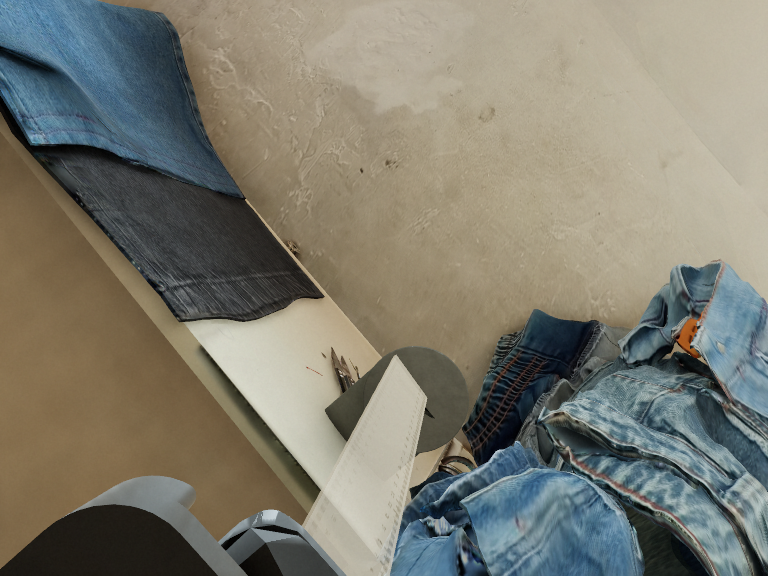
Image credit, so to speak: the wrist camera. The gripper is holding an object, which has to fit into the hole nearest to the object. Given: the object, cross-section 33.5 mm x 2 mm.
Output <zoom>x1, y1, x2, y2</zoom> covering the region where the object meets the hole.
<zoom>320, 280, 480, 440</zoom>
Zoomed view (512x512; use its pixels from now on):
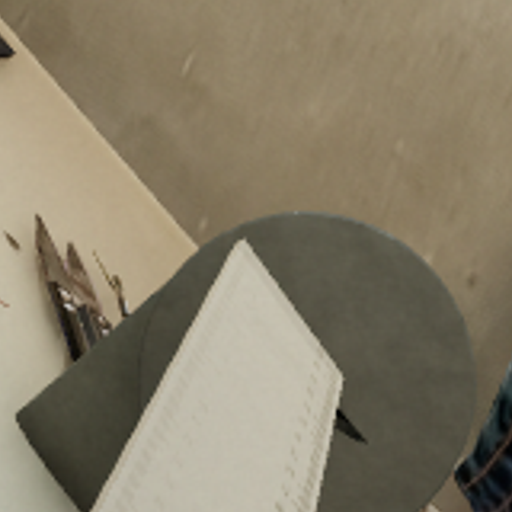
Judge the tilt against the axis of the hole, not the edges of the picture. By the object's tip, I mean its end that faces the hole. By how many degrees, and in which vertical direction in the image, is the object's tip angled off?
10° up
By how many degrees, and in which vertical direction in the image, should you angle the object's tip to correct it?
10° down
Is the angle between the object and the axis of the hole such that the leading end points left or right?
right
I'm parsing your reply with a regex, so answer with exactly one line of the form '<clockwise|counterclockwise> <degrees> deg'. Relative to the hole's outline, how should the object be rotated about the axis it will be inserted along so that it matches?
counterclockwise 5 deg
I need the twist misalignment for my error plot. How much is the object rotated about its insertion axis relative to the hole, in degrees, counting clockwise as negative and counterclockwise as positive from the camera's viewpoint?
-5°
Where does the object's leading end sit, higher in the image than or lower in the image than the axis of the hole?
higher
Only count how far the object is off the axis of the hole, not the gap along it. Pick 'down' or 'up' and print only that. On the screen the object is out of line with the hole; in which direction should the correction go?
down
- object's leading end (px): (289, 310)
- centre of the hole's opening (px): (305, 381)
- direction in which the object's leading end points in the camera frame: [0.11, -0.09, 0.99]
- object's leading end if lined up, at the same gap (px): (306, 387)
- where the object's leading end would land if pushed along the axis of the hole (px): (289, 307)
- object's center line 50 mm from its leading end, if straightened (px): (288, 323)
